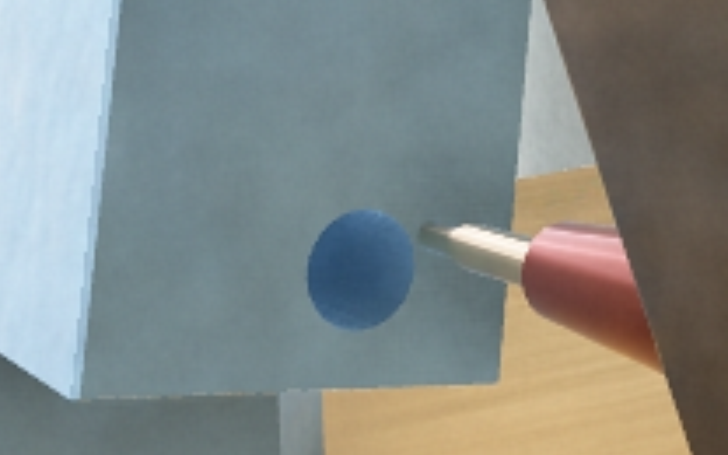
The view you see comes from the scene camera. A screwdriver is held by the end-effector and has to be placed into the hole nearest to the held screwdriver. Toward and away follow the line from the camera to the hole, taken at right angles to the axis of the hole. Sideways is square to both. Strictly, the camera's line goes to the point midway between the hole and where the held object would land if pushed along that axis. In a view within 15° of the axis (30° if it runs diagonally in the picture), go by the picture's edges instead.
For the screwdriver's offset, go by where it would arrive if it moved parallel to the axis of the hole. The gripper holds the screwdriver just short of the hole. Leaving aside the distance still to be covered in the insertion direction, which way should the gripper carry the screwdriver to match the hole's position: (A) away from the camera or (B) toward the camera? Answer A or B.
B

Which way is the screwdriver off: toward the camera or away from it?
Away from the camera, 2.5 mm.

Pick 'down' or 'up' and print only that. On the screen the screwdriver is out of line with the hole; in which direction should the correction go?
down

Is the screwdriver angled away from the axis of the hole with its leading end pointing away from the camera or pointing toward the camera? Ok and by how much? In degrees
Toward, 1°
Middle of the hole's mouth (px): [361, 269]
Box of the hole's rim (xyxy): [306, 209, 414, 330]
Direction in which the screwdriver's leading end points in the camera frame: [-0.56, 0.03, 0.83]
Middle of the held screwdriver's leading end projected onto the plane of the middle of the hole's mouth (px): [406, 228]
